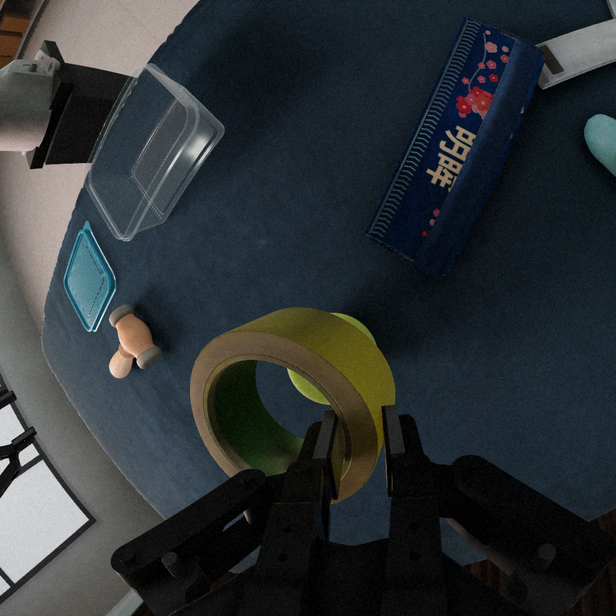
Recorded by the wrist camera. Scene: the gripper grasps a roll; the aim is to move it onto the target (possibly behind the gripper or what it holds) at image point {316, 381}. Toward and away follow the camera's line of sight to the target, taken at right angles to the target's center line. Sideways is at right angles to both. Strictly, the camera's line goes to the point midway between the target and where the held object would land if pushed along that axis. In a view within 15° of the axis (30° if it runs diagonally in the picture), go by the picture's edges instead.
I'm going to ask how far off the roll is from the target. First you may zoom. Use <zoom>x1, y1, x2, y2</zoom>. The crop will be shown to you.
<zoom>220, 260, 460, 500</zoom>
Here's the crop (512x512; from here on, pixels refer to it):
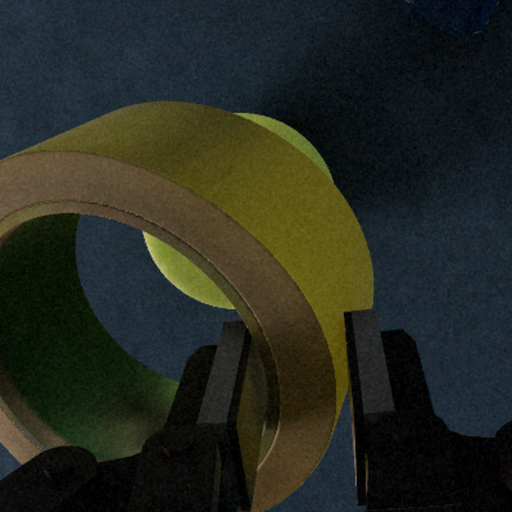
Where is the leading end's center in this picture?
x=189, y=279
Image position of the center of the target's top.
x=205, y=259
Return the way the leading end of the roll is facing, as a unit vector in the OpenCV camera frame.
[0.39, -0.20, 0.90]
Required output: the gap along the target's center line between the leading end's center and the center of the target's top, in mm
7.6 mm
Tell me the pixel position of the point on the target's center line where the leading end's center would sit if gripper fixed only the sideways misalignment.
x=195, y=272
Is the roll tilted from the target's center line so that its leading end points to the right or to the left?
Right
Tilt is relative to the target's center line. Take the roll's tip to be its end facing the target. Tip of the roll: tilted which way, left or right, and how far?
4° to the right
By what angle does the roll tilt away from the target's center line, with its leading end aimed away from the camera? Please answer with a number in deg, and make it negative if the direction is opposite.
5
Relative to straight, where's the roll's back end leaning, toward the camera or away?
It's leaning toward the camera.
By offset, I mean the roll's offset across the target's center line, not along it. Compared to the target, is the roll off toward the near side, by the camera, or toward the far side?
Toward the far side, 3.4 mm.
